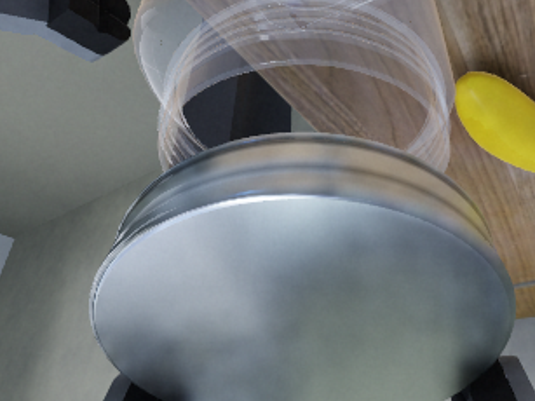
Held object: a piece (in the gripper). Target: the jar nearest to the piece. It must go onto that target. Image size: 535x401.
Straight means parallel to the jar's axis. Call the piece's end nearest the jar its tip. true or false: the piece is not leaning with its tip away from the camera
false
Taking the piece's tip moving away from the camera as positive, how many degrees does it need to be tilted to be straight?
-20°
